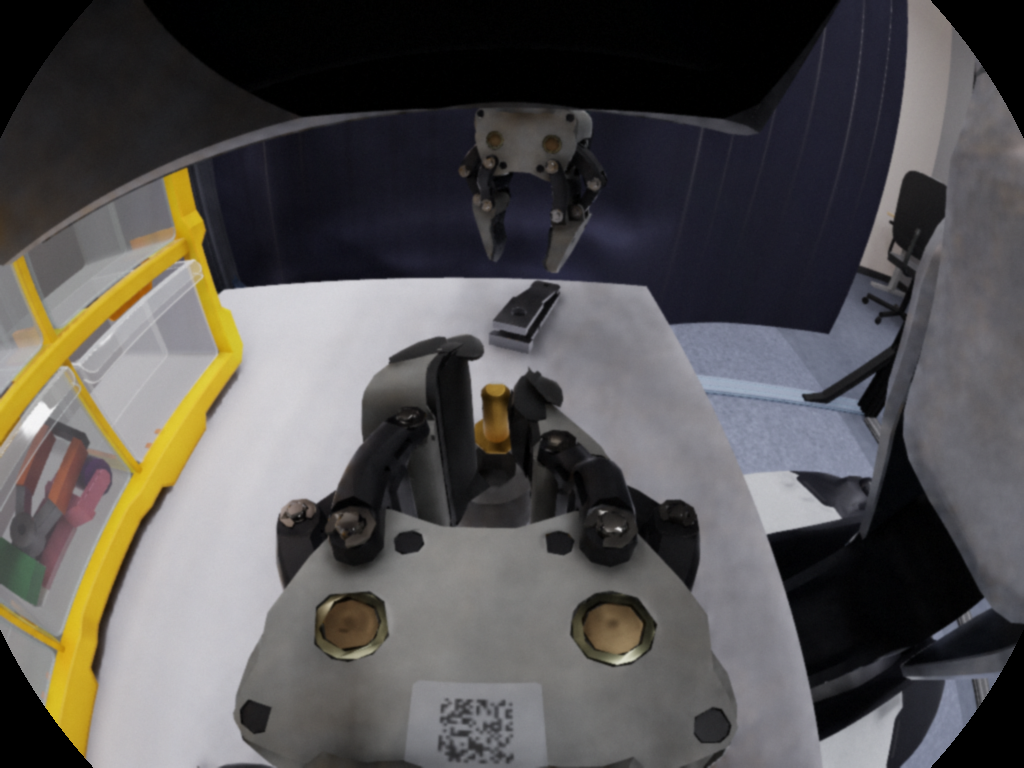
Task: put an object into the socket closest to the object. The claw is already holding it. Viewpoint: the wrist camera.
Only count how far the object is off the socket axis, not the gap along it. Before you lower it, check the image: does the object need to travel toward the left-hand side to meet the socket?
Yes
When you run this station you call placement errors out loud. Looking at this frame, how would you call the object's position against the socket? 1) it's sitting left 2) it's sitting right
2
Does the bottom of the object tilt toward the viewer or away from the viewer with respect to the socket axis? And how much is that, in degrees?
9.6° away
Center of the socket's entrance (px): (490,465)
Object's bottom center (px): (496,435)
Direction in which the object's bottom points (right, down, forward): [-0.02, 0.64, 0.77]
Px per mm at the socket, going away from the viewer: 1.8
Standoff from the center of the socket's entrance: 19.6 mm
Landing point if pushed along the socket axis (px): (496,464)
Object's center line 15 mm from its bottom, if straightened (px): (496,408)
